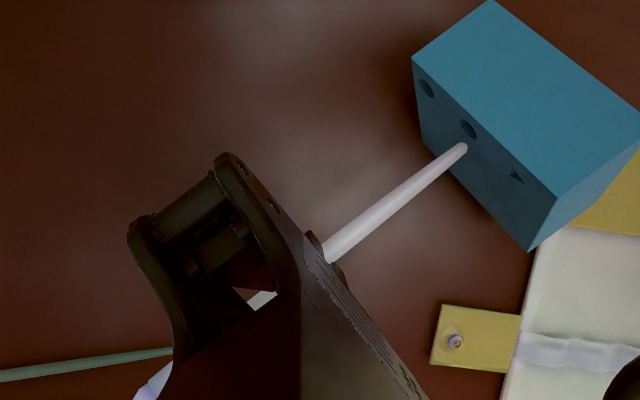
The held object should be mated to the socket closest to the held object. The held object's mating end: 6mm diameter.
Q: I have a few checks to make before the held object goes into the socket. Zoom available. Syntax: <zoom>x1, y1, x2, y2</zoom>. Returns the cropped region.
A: <zoom>370, 110, 480, 220</zoom>
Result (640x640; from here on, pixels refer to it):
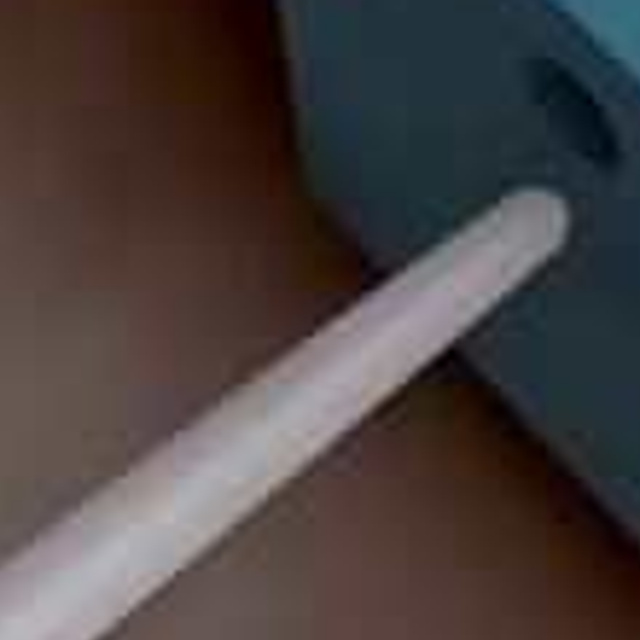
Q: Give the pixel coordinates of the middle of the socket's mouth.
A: (572, 112)
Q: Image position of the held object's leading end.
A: (554, 205)
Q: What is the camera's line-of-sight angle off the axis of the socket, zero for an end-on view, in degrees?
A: 71
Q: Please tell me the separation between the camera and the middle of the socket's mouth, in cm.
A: 17.1 cm
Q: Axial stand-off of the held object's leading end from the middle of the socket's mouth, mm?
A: 2.5 mm
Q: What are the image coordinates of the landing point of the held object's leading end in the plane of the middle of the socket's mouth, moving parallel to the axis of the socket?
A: (587, 181)
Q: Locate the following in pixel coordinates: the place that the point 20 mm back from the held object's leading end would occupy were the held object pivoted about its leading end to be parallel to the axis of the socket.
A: (295, 396)
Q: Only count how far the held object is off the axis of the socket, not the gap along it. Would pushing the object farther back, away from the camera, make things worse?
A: Yes
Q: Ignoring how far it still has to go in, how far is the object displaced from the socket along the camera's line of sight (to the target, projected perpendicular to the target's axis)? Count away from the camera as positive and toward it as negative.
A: +5.6 mm
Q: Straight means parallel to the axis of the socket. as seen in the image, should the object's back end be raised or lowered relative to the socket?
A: it should be raised.
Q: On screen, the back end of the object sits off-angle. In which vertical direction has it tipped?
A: Down
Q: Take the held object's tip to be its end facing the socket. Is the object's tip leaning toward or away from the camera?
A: It's leaning away from the camera.
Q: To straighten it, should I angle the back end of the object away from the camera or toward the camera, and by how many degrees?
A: Away from the camera, 5 degrees
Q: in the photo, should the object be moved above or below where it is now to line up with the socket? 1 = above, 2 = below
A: 1
